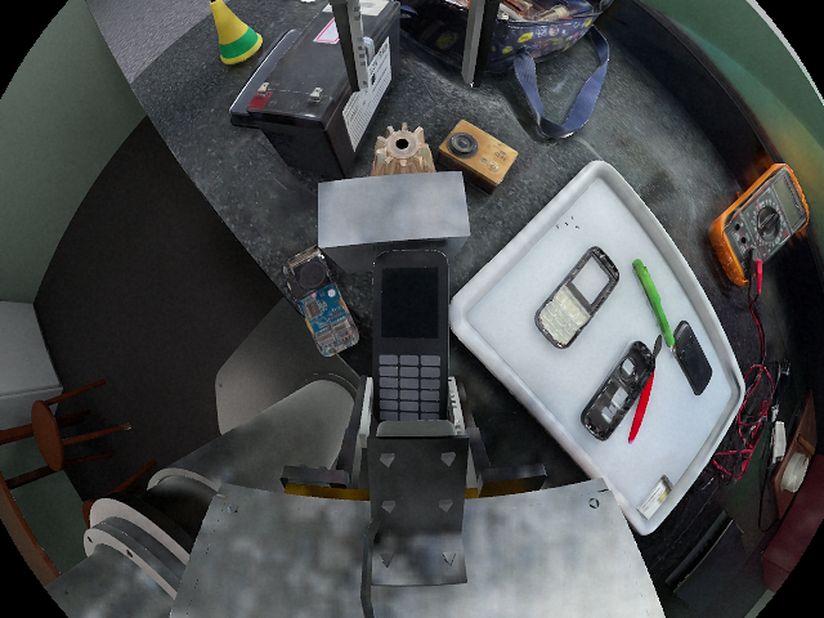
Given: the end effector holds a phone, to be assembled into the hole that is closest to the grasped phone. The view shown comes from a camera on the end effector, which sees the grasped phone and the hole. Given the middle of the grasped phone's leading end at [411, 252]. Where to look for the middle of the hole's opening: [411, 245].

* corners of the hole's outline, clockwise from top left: [371, 245], [451, 239], [448, 246], [374, 251]
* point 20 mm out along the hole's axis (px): [414, 277]
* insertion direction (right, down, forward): [-0.08, -1.00, 0.05]
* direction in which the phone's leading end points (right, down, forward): [0.01, -1.00, 0.05]
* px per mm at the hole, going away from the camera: 0.4
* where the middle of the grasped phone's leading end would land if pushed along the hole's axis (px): [410, 244]
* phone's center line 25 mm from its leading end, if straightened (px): [415, 294]
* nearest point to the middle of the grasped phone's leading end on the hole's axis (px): [412, 253]
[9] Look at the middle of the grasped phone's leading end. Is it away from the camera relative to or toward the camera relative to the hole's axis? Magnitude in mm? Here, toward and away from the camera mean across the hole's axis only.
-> Can't tell exactly from this view: somewhere between 6.0 mm toward and 7.0 mm away. A closer look or another angle would help.
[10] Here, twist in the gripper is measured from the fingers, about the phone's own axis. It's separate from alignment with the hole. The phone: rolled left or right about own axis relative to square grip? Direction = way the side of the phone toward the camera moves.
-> left
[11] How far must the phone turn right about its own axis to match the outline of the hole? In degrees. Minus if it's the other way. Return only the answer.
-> 8
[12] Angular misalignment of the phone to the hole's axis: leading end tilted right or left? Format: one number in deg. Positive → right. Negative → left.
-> 5
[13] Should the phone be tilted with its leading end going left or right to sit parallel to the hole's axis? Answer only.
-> left
